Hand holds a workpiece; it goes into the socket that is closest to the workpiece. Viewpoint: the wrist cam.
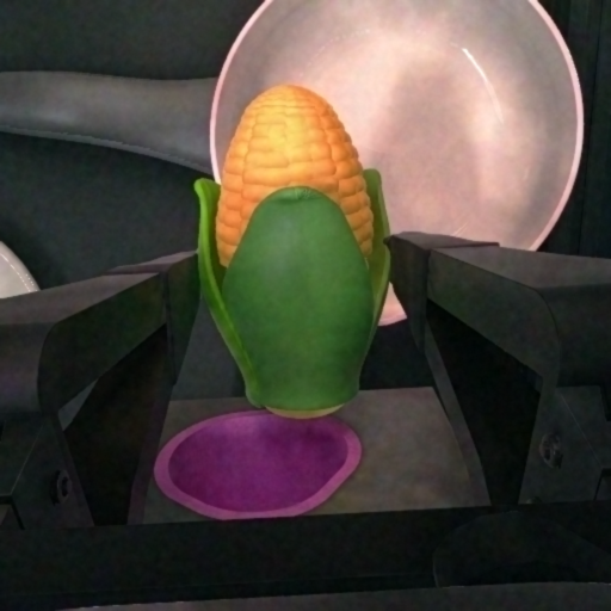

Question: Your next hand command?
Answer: Shift the workpiece 12.8 mm left and 6.2 mm to the near side. Then guide it straight in.
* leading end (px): (304, 398)
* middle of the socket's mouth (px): (259, 454)
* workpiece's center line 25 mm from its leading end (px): (300, 308)
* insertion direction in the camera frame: [0.05, 0.94, 0.32]
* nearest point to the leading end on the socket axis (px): (256, 413)
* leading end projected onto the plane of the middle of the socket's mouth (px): (307, 438)
